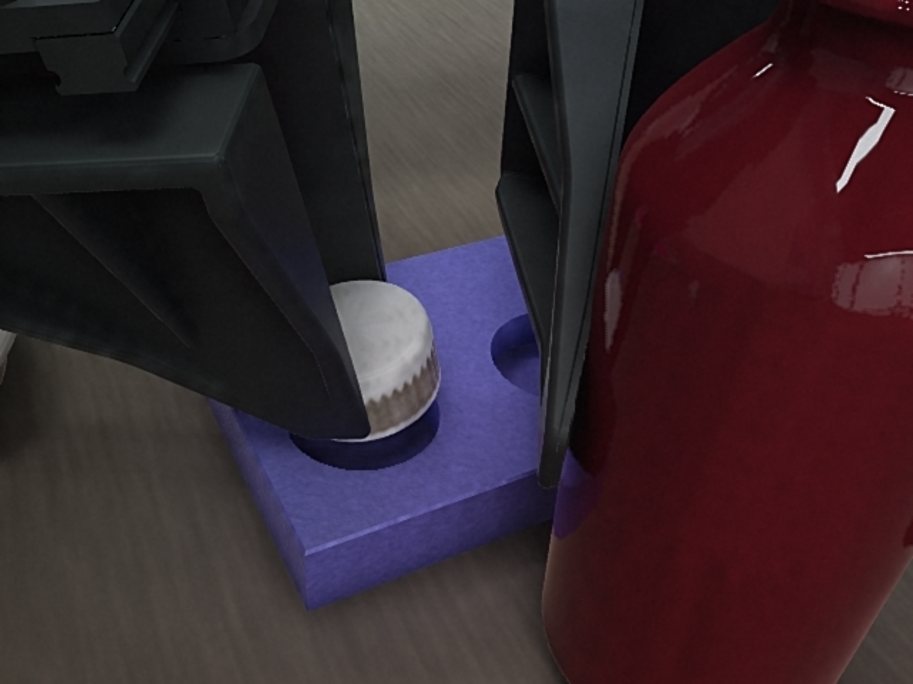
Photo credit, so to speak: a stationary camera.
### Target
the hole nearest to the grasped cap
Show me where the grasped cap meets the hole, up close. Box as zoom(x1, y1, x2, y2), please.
zoom(250, 270, 500, 520)
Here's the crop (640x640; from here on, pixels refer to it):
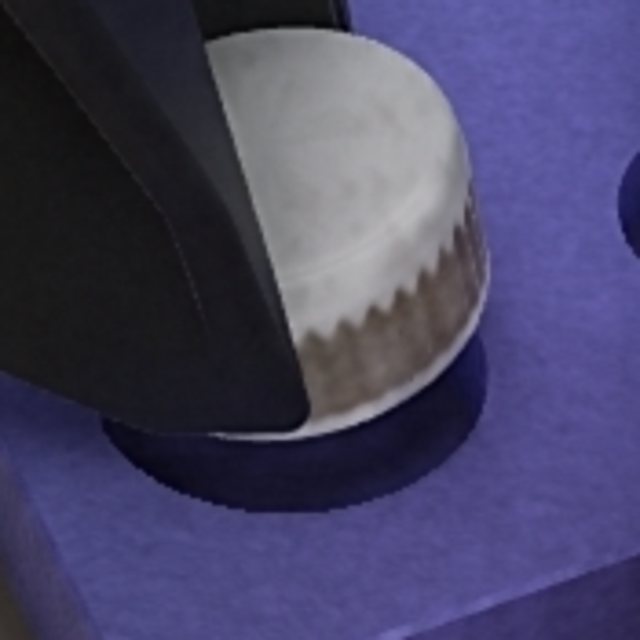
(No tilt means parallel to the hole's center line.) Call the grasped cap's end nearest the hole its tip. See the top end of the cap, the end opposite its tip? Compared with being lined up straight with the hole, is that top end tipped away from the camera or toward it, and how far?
Toward the camera, 5.0 degrees.
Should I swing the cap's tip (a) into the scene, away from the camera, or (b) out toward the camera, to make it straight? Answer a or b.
b
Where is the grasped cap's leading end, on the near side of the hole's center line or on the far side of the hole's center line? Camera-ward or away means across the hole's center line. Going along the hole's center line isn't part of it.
far side
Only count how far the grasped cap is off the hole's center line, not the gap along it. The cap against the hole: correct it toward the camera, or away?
toward the camera
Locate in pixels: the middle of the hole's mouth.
(290, 369)
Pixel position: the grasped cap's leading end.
(294, 291)
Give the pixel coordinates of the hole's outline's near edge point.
(289, 513)
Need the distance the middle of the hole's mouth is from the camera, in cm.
19.6 cm
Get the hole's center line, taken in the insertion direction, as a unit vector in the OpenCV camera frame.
[-0.06, 0.78, 0.63]
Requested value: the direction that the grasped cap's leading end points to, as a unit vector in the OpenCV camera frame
[0.11, 0.71, 0.70]
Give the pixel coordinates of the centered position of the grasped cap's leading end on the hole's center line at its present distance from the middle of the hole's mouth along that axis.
(290, 312)
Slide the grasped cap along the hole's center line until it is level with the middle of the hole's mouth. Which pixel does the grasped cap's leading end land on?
(294, 347)
